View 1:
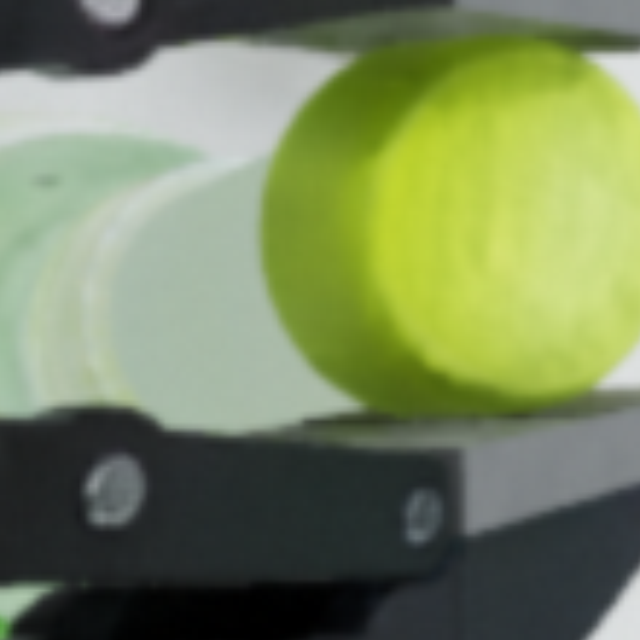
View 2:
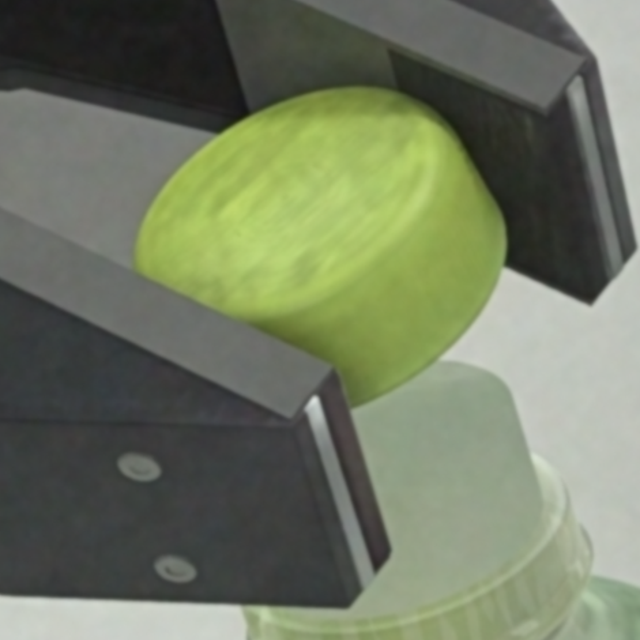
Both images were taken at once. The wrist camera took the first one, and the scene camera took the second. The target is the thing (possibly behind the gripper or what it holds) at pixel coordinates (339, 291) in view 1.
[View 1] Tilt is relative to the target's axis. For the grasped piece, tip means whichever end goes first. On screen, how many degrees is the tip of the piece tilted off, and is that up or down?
13°, up
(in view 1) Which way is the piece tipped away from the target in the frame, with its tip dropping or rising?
rising
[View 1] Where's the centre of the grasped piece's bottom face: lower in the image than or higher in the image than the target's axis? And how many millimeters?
2 mm higher
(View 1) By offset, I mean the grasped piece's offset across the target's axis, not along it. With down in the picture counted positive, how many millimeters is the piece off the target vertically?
-2 mm
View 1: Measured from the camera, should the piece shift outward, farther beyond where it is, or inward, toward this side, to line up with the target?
Inward
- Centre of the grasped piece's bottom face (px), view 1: (441, 228)
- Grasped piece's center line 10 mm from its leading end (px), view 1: (527, 222)
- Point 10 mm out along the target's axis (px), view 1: (414, 259)
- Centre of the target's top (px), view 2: (369, 440)
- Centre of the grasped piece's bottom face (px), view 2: (340, 296)
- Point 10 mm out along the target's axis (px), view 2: (337, 342)
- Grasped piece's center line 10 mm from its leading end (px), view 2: (293, 212)
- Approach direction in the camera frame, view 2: [0.29, 0.82, 0.49]
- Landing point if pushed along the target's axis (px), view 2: (383, 430)
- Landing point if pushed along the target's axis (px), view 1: (338, 272)
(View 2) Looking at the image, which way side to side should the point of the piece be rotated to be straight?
Left
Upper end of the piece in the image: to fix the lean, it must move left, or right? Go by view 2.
right
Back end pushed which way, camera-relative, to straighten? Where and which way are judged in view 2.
Away from the camera.
